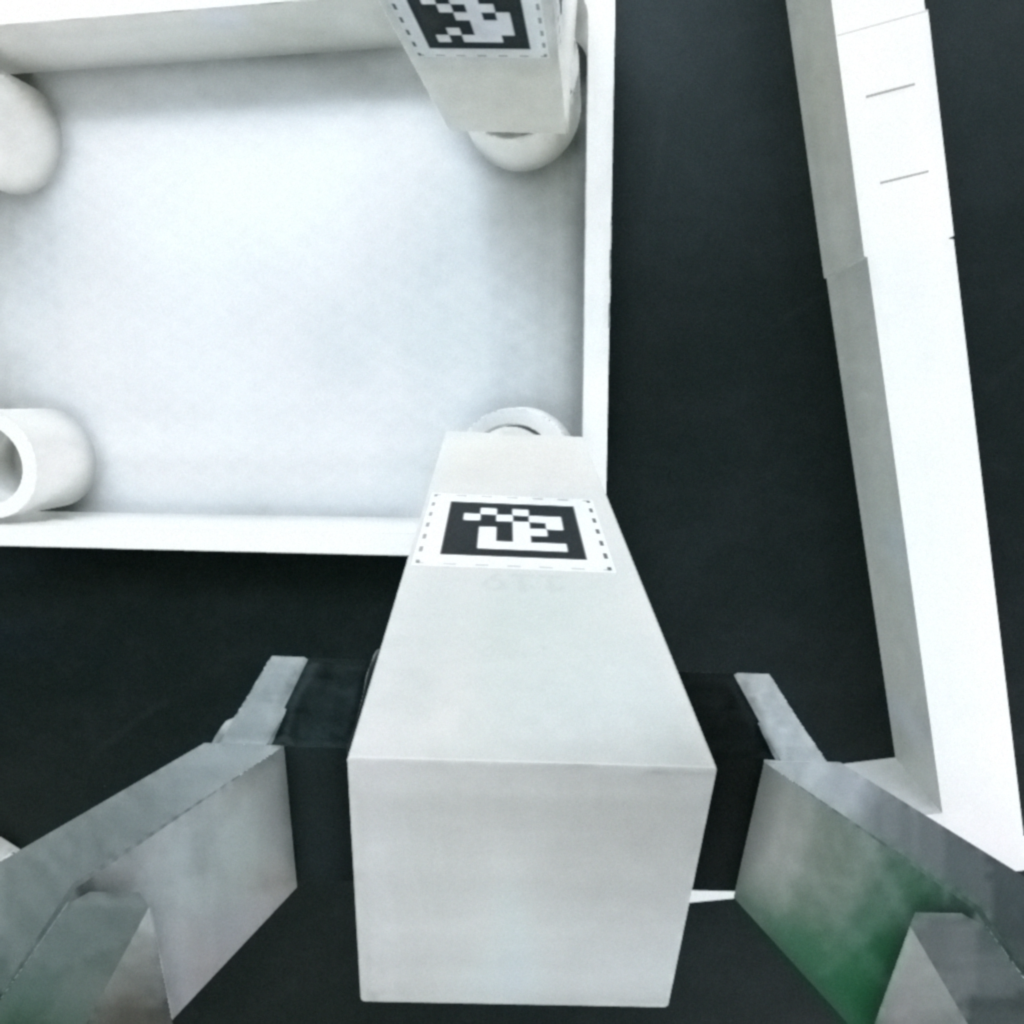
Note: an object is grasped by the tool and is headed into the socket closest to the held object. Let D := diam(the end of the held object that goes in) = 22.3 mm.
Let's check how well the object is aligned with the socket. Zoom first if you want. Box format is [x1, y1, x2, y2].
[380, 340, 630, 590]
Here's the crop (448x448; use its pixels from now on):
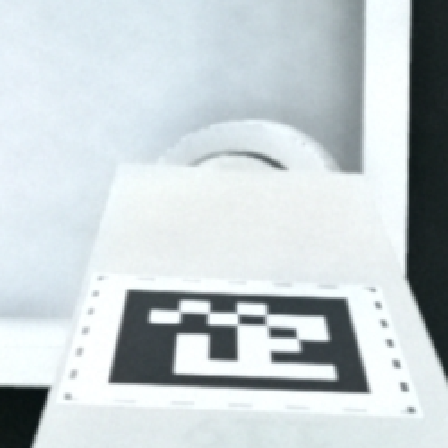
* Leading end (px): (233, 220)
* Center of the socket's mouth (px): (236, 230)
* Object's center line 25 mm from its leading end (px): (235, 280)
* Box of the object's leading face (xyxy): [165, 153, 302, 284]
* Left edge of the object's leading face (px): (165, 222)
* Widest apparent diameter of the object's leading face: 138 px
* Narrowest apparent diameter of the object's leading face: 130 px
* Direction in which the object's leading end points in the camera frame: [-0.01, -0.37, 0.93]
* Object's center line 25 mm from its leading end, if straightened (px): (209, 238)
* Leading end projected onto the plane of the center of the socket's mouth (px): (238, 217)

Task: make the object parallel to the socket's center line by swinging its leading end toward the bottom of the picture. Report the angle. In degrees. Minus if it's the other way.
13

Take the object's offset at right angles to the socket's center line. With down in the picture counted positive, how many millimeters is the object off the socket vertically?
-2 mm

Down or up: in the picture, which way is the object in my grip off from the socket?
up
